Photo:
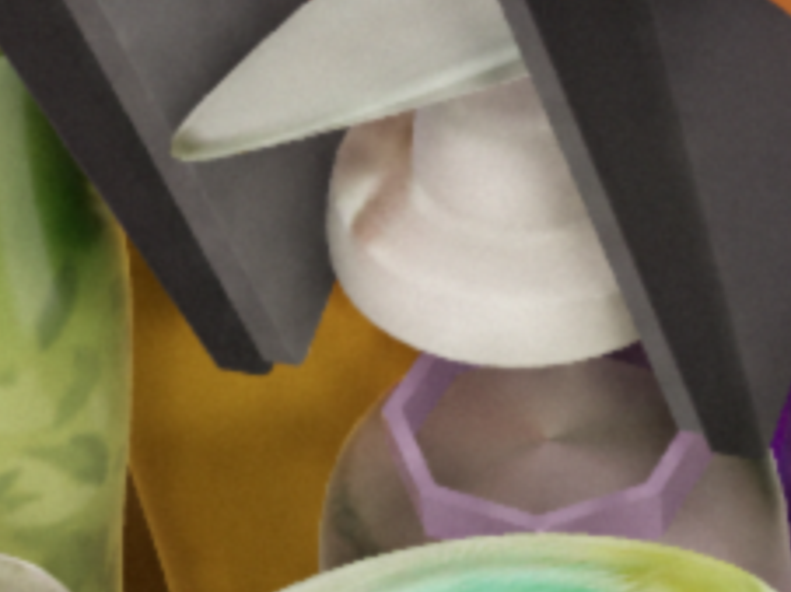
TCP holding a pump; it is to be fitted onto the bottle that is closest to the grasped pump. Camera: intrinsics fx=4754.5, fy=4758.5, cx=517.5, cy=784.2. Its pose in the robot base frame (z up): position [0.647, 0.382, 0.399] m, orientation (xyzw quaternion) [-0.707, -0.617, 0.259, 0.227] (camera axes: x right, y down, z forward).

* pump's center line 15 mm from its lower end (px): (516, 87)
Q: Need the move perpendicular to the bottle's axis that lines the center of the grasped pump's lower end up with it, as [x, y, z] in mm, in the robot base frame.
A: [1.7, -0.2, 0.0]
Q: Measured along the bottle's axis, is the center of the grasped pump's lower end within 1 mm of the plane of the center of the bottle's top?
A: no
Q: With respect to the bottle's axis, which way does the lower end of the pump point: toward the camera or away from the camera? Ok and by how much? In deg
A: toward, 2°
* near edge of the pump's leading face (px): (545, 375)
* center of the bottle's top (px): (547, 408)
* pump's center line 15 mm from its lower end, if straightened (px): (512, 92)
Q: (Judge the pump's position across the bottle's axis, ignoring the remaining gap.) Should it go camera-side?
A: Yes.
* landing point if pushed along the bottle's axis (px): (547, 393)
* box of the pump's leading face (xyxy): [330, 107, 730, 376]
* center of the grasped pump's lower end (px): (529, 238)
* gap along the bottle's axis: 17.0 mm
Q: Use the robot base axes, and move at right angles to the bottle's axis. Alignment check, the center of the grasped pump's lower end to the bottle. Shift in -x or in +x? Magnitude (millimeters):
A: +x, 1.7 mm
